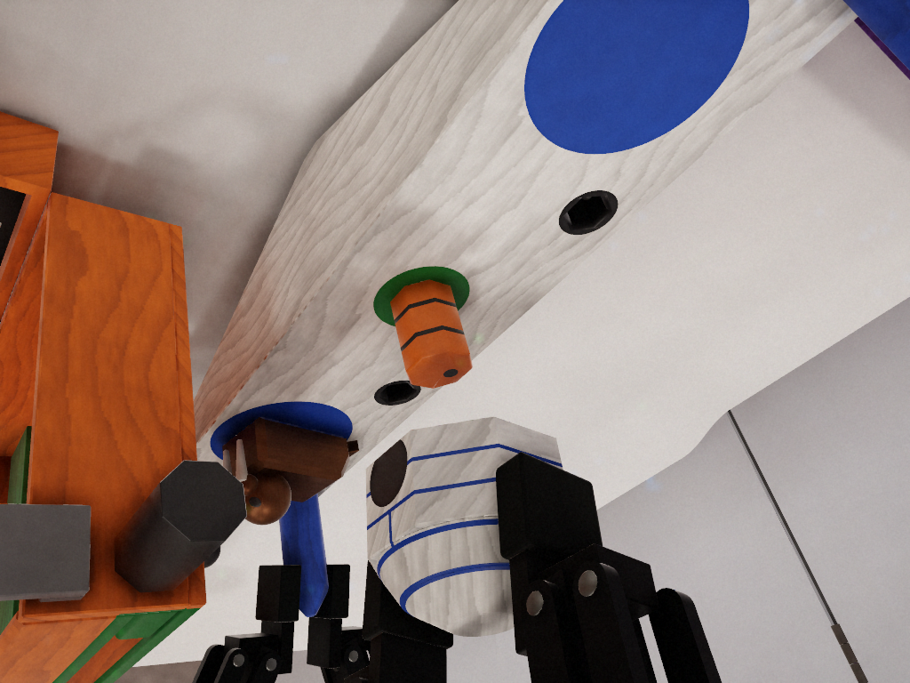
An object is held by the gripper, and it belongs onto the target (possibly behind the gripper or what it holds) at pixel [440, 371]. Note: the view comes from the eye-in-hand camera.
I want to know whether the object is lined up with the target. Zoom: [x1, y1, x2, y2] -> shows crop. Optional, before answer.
[260, 250, 670, 660]
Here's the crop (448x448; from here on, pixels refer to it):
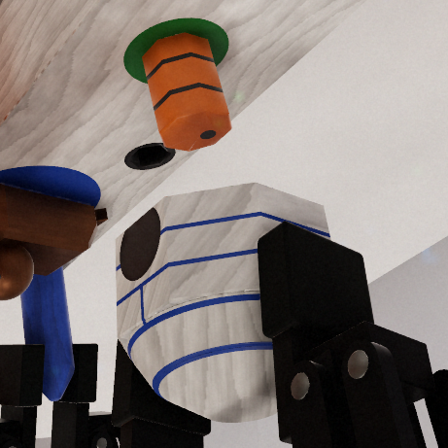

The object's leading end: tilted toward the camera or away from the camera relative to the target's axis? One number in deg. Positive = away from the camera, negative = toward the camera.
7

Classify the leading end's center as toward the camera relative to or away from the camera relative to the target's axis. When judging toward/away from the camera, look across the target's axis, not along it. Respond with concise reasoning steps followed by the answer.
Leading end at (224, 241), target at (197, 132)
Gap along the axis ≈ 25.9 mm
Pushed straight on, it lands at (195, 127)
Its miss has a component of 5.6 px toward the camera
Scale that way ≈ 2.47 px/mm
Offset = 5.6 / 2.47 = 2.3 mm
Final answer: Toward

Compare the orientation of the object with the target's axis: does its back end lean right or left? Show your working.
Leading end at (224, 241)
30 mm back along its center line: (243, 404)
If it were straight, that would be at (266, 405)
The difference has a component of 20.9 px left
At about 6.07 px/mm, that's 20.9 / 6.07 = 3.4 mm
Its back end leans asin(3.4 / 30) = 7° that way, so its leading end points right
Final answer: Left

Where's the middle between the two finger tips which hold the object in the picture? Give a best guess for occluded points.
(231, 300)

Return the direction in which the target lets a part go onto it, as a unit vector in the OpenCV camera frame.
[-0.22, -0.81, 0.54]

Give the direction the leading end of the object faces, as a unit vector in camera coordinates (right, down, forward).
[-0.10, -0.77, 0.63]

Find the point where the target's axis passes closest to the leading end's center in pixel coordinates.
(226, 245)
